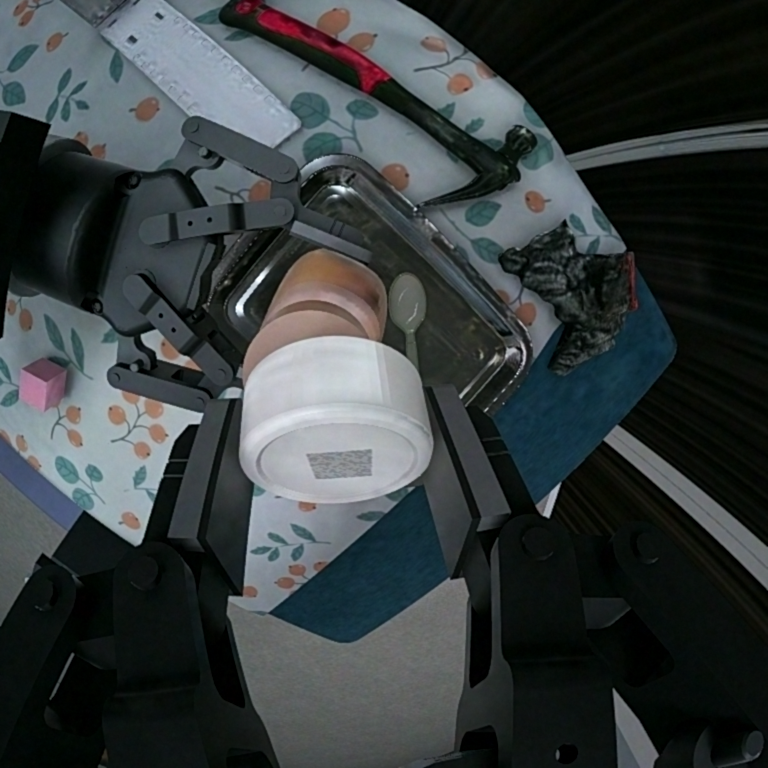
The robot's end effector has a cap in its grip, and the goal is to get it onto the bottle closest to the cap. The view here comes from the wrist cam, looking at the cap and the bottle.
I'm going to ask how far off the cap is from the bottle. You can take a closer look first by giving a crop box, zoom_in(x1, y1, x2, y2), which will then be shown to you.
zoom_in(180, 170, 530, 520)
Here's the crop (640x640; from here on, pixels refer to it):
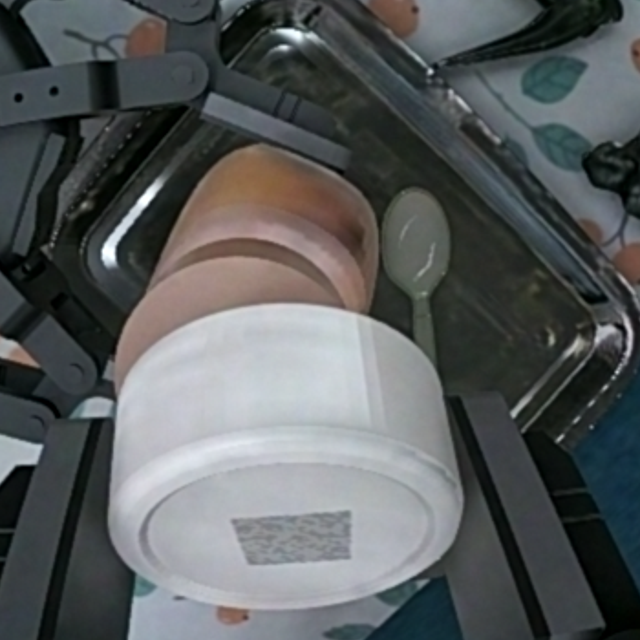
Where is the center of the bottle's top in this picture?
[239, 384]
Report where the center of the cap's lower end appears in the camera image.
[280, 419]
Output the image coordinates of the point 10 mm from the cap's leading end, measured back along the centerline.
[284, 486]
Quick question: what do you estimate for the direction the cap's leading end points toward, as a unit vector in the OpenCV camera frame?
[-0.12, -0.77, 0.63]
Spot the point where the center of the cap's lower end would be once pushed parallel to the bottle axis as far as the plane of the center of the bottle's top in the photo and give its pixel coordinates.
[279, 385]
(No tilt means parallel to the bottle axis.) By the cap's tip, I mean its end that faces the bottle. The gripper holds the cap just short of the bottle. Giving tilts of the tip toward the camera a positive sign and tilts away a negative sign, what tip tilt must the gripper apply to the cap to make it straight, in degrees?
-29.9°
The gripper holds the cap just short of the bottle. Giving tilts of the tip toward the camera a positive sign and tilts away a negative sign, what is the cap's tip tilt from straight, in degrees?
+29.9°
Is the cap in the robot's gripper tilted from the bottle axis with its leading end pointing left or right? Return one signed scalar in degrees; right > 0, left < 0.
-3.1
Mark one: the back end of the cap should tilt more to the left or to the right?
left
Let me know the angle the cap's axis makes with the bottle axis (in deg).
30.1
